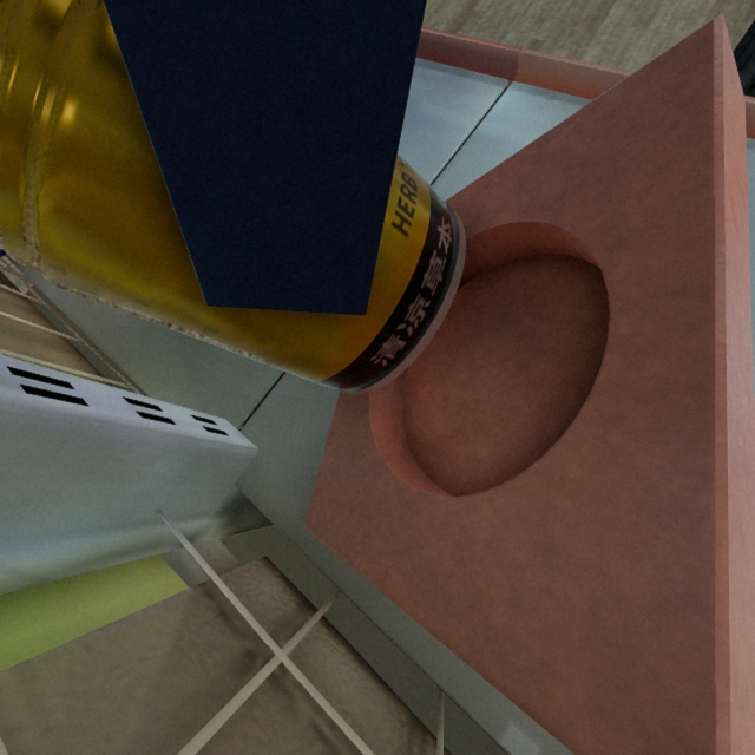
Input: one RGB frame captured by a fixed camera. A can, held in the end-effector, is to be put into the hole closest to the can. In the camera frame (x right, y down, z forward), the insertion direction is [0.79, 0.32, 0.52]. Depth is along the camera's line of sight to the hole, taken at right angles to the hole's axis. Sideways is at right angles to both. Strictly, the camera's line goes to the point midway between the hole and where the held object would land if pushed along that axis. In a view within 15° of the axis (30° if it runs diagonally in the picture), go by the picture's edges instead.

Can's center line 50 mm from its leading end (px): (223, 201)
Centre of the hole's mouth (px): (450, 351)

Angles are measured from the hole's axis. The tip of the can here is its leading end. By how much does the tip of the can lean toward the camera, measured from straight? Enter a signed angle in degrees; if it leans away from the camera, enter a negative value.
-2°

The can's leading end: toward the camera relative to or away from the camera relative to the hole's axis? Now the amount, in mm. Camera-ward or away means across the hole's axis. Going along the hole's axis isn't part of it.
Away, 34.3 mm

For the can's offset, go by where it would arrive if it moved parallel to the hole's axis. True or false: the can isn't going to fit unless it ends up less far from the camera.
True
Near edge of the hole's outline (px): (571, 423)
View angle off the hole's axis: 49 degrees
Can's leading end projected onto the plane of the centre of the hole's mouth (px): (397, 307)
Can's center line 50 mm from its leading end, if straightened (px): (221, 206)
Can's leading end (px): (382, 299)
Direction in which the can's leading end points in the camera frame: [0.76, 0.33, 0.55]

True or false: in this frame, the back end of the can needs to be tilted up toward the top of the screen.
False

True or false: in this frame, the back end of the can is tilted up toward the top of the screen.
True
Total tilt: 2 degrees
